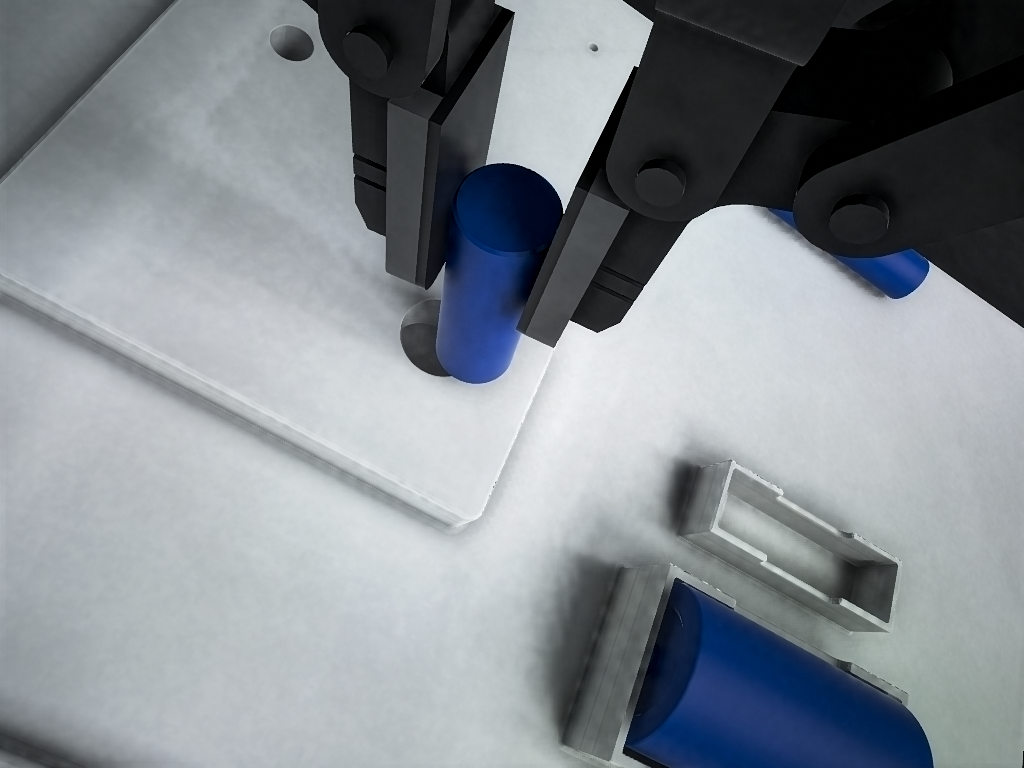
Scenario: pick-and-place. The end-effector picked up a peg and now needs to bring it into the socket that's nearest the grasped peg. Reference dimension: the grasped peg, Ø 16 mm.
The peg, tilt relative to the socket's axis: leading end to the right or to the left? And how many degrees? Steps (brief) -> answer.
Leading end at (474, 348)
30 mm back along its center line: (492, 274)
If it were straight, that would be at (531, 289)
The difference has a component of 37.3 px to the left
At about 5.63 px/mm, that's 37.3 / 5.63 = 6.6 mm
Its top leans asin(6.6 / 30) = 13° that way, so its leading end points to the right
Answer: 13 degrees right

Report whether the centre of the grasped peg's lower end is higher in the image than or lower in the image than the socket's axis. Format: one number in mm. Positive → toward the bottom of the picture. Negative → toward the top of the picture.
2.6

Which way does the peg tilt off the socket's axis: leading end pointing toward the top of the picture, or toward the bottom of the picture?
down

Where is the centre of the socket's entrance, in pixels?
(440, 337)

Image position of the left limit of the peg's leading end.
(435, 346)

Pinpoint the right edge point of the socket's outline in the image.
(479, 342)

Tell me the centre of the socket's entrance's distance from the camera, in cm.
14.8 cm

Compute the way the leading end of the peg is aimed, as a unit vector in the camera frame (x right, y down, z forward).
[-0.15, 0.37, 0.92]

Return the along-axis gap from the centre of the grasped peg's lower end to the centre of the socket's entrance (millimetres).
3.0

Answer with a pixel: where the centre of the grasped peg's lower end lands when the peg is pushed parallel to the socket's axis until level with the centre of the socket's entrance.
(470, 353)

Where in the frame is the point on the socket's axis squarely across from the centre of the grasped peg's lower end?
(444, 332)
